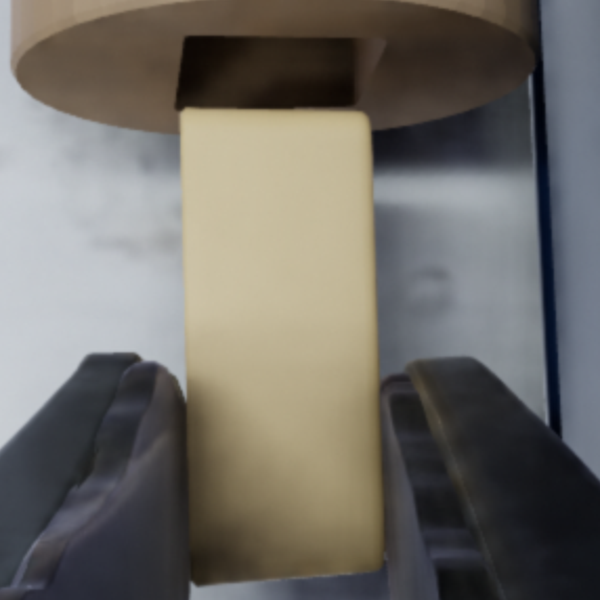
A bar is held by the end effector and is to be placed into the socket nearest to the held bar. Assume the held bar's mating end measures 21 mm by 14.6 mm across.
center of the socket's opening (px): (275, 75)
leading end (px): (273, 119)
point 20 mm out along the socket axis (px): (281, 324)
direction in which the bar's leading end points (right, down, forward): [-0.03, -0.99, 0.11]
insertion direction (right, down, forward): [-0.02, -0.97, 0.23]
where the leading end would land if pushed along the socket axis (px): (272, 82)

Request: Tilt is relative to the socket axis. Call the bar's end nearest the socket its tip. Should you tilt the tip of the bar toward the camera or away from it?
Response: away

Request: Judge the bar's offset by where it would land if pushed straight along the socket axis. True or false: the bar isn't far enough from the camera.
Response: False

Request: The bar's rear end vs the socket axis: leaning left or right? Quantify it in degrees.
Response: right, 0.7°

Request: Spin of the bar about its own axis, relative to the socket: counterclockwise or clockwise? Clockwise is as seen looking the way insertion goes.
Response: counterclockwise
